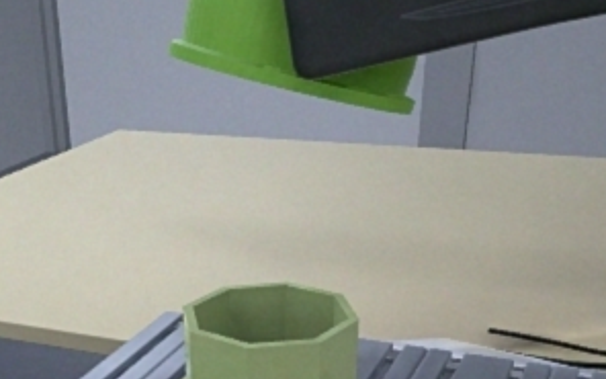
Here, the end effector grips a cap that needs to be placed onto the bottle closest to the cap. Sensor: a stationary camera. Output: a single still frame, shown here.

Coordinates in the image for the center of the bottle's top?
(268, 312)
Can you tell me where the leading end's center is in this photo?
(289, 83)
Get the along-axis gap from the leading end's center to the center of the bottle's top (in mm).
31.8 mm
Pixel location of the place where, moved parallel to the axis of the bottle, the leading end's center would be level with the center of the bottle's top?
(285, 309)
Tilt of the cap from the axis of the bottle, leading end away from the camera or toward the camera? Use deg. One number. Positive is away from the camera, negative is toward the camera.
-6
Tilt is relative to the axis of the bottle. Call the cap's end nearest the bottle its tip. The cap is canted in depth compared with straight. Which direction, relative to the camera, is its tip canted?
Toward the camera
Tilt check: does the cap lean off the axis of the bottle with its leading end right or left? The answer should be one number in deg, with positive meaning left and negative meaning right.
14
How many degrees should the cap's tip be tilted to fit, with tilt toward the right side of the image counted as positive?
14°
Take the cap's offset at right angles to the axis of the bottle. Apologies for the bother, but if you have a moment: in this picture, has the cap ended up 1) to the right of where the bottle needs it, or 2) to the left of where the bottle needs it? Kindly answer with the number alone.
1
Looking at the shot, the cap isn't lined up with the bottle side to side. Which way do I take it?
Left
